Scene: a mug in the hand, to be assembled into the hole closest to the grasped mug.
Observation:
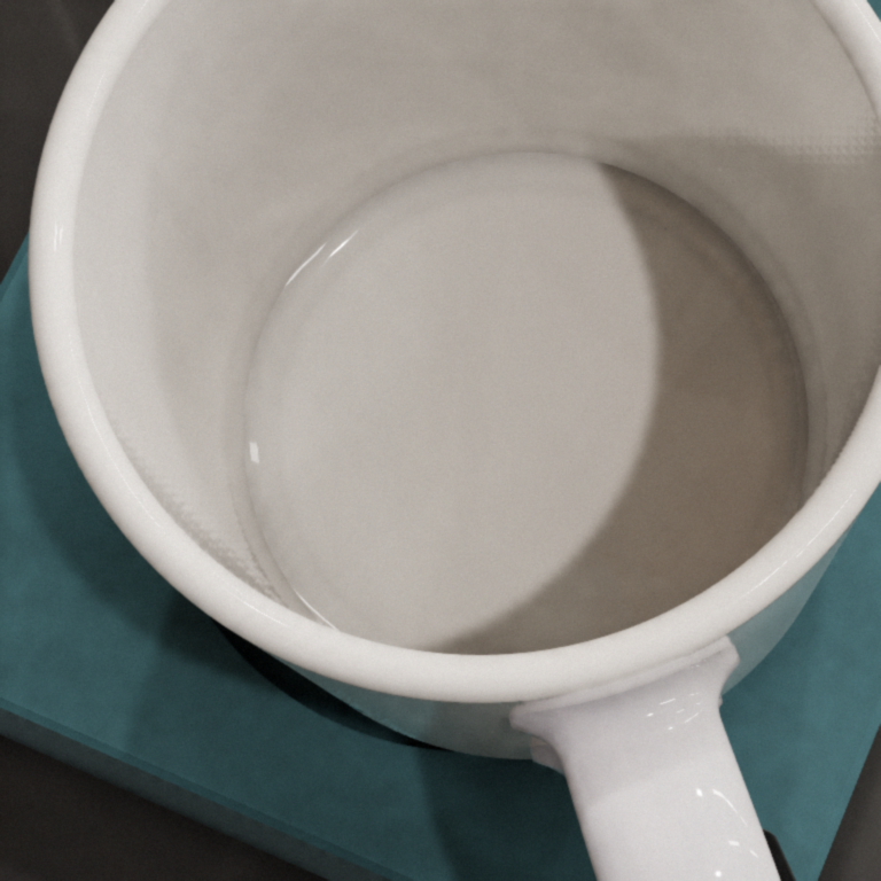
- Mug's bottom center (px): (527, 439)
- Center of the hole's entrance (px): (471, 443)
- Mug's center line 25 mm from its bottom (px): (518, 404)
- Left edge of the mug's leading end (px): (211, 454)
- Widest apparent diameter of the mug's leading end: 637 px
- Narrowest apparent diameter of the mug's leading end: 622 px
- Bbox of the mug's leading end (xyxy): [213, 134, 847, 758]
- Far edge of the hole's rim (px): (460, 155)
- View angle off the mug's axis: 10°
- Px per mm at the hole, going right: 7.3
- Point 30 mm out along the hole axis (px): (466, 371)
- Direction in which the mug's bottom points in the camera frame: [0.08, 0.18, 0.98]
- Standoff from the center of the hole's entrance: 13 mm
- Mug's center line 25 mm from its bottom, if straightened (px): (527, 378)
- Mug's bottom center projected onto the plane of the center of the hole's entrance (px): (527, 468)
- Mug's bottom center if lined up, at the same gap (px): (469, 413)

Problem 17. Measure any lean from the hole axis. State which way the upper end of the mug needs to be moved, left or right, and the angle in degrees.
Right, 3 degrees

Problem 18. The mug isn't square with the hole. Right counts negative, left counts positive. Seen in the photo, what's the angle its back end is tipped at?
3°

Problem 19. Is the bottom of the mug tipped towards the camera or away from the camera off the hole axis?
Away

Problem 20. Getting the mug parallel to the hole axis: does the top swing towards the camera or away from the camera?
Away

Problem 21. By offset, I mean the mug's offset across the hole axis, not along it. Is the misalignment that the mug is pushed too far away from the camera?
No

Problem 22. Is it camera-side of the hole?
Yes.
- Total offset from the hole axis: 9 mm
